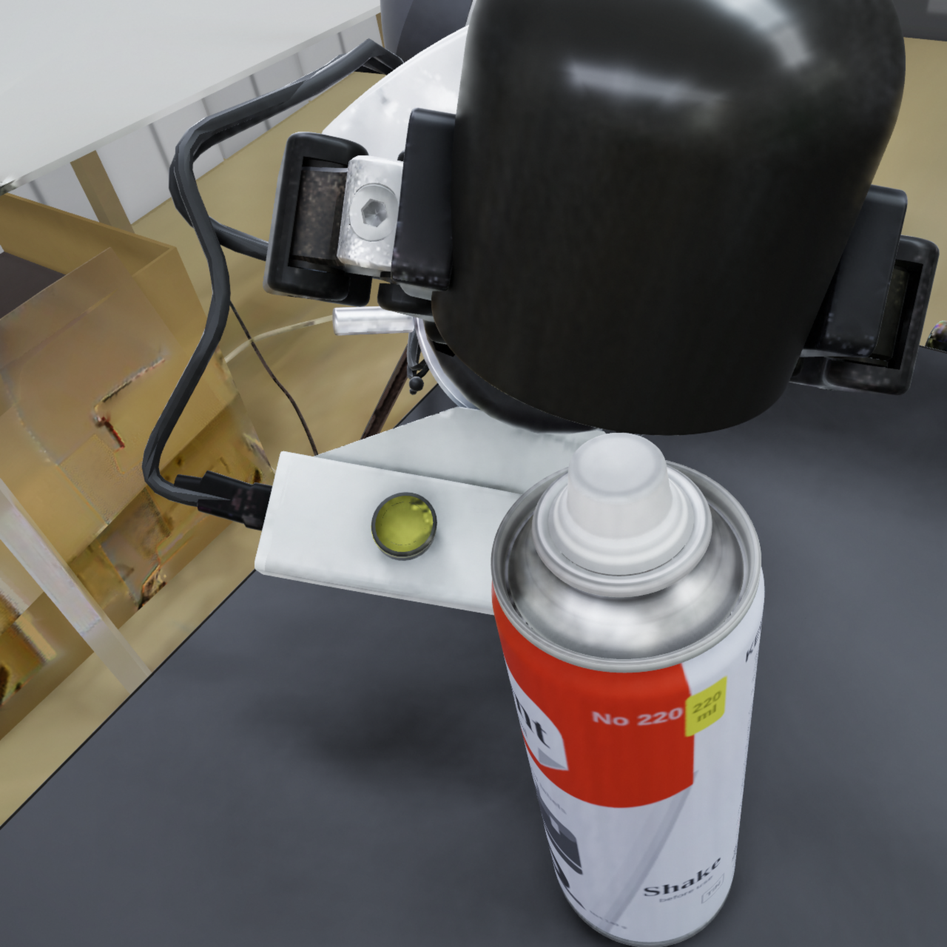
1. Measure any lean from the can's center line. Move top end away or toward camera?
toward

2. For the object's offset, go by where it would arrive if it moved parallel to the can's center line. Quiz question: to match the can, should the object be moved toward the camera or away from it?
Away from it

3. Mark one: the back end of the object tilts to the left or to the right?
right

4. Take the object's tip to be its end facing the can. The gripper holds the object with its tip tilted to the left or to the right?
The tip is tilted to the left.
